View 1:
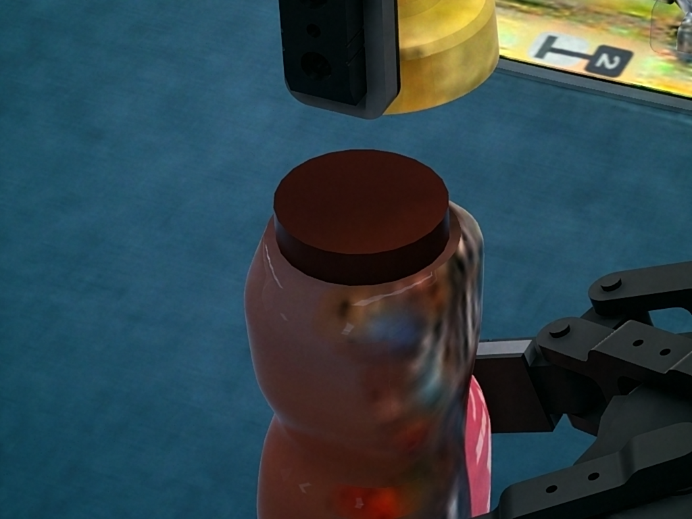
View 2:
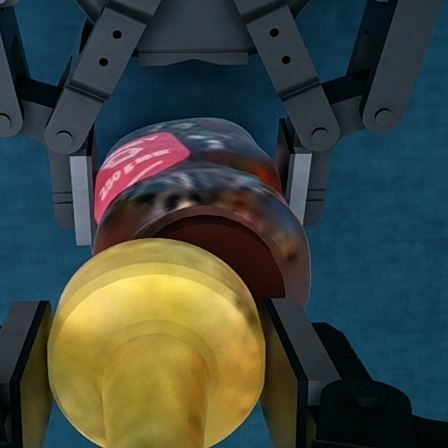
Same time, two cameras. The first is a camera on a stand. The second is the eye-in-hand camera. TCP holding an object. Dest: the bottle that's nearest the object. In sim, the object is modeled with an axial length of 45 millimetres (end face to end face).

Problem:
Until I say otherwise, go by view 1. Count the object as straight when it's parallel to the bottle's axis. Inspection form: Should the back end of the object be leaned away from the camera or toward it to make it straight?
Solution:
The back end should be leaned 3° toward the camera.
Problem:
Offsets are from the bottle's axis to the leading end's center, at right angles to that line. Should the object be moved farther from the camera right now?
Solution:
No
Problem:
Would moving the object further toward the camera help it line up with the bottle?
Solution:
Yes
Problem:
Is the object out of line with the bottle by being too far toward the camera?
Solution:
No
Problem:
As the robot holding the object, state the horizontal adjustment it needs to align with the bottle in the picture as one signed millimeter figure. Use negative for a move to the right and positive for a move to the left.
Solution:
+8.6 mm
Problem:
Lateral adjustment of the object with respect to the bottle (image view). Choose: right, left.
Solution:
Left
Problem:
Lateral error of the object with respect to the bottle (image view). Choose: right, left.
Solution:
Right
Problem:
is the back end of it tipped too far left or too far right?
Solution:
left
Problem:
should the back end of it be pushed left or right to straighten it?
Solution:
right
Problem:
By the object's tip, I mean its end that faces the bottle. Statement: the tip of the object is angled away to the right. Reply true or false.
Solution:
true
